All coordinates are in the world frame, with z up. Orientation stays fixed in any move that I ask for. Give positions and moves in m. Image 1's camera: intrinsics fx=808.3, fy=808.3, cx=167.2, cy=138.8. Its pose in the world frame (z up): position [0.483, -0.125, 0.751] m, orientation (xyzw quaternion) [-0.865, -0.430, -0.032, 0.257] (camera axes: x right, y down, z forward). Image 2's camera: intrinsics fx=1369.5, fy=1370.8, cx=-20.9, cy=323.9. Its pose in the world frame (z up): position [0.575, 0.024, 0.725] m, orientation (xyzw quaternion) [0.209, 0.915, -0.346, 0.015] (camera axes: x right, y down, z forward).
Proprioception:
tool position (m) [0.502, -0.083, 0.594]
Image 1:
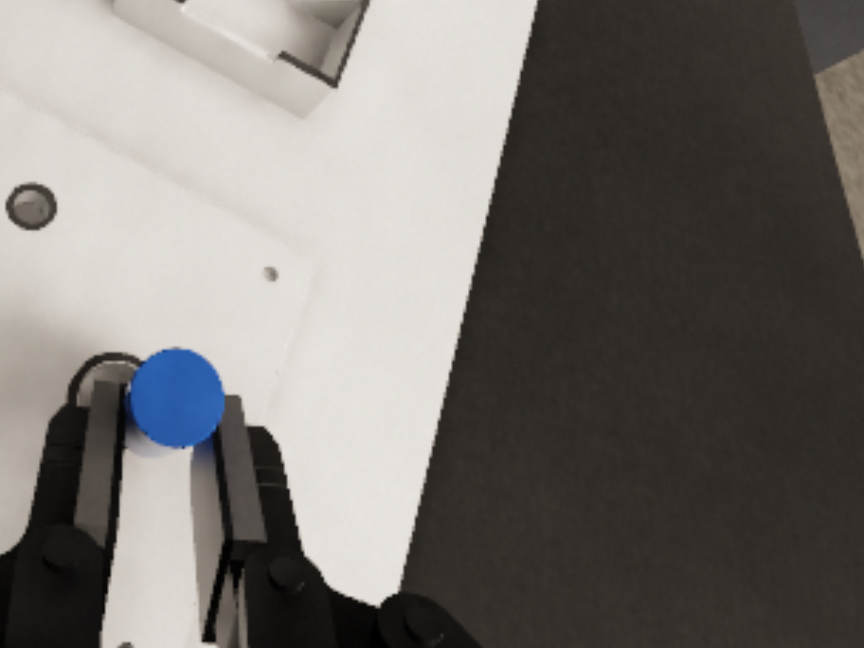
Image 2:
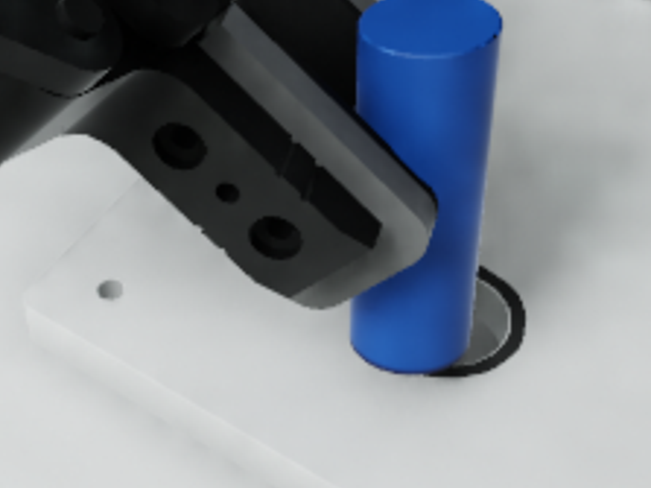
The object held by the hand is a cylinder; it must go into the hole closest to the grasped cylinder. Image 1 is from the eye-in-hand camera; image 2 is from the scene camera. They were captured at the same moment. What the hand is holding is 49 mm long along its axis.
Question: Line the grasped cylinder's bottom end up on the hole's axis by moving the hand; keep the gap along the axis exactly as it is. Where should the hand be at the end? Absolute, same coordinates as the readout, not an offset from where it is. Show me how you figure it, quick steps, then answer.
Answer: Now at [0.502, -0.083, 0.594]
Move by [-0.008, -0.003, 0.000]
x: 0.502 - 0.008 = 0.494
y: -0.083 - 0.003 = -0.086
z: 0.594 + 0.000 = 0.594
Answer: [0.494, -0.086, 0.594]
